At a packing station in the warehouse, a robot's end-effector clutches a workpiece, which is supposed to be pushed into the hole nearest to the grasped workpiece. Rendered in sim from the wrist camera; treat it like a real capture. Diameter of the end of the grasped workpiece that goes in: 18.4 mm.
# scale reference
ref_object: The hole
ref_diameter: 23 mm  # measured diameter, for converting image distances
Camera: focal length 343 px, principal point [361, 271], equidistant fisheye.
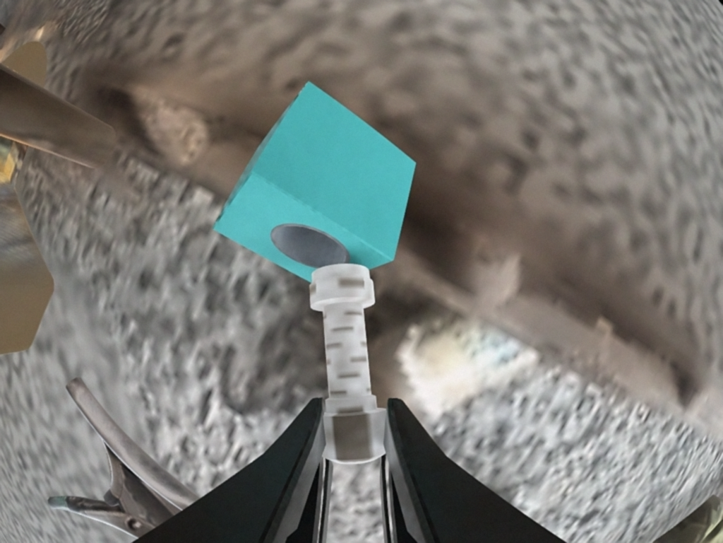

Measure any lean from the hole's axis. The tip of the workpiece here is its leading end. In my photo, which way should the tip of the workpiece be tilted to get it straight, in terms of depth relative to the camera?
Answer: Away from the camera
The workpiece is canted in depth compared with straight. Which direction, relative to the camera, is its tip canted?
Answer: Toward the camera
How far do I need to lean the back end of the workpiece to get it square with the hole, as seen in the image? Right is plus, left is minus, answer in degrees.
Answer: -21°
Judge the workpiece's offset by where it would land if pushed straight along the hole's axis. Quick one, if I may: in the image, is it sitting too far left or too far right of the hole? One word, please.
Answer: right
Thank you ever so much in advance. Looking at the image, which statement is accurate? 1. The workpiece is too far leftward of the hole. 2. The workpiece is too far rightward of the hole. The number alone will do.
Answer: 2
